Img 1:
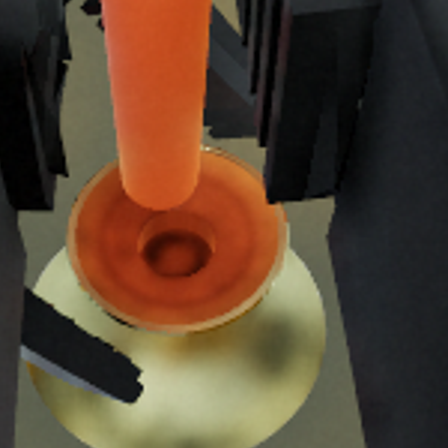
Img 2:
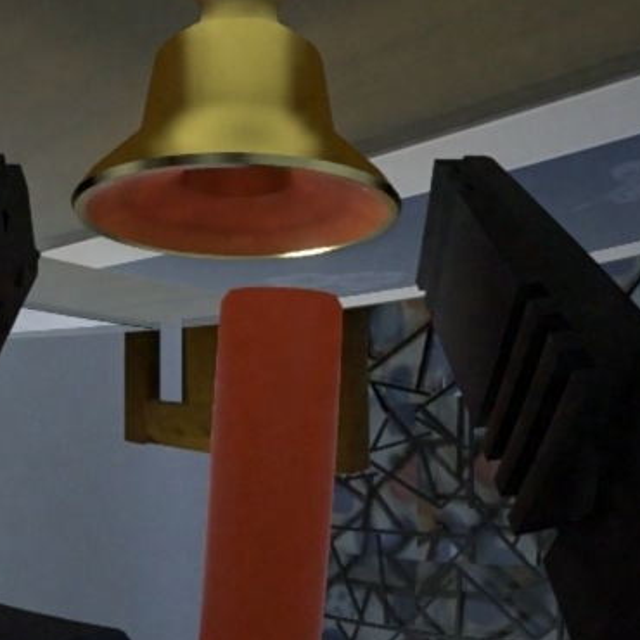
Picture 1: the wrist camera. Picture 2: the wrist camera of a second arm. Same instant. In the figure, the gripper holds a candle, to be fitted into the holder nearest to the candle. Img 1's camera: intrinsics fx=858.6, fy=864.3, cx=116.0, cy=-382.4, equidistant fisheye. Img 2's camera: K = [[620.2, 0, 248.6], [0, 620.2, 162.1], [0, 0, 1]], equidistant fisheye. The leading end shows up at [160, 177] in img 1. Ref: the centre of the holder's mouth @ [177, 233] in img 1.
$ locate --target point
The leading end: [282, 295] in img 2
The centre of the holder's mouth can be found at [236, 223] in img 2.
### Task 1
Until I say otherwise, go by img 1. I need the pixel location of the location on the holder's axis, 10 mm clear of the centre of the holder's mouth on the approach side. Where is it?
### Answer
[177, 211]
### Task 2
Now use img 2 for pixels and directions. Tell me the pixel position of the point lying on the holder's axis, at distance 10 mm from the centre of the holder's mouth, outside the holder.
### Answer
[235, 316]
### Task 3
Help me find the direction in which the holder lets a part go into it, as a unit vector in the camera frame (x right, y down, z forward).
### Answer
[0.01, -0.93, 0.37]
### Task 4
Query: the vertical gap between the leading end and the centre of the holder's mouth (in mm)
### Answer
9 mm
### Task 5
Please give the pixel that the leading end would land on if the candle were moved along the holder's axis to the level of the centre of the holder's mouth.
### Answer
[281, 208]
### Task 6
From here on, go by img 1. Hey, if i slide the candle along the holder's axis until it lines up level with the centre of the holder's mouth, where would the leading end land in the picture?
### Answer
[160, 198]
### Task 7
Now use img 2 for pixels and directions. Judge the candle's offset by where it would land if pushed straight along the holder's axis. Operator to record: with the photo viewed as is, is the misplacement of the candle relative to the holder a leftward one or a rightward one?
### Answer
Rightward
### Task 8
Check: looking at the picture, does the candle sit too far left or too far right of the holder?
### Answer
Too far right
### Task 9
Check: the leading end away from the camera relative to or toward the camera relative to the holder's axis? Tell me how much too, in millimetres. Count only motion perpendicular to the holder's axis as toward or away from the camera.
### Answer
toward, 5 mm
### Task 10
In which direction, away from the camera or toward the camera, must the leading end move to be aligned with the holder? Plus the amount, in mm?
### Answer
away, 5 mm
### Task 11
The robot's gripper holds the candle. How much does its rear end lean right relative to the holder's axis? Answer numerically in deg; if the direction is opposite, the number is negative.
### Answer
-3
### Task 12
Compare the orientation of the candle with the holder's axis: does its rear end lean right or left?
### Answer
left
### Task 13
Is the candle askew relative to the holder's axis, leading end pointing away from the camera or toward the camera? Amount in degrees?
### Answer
toward, 2°
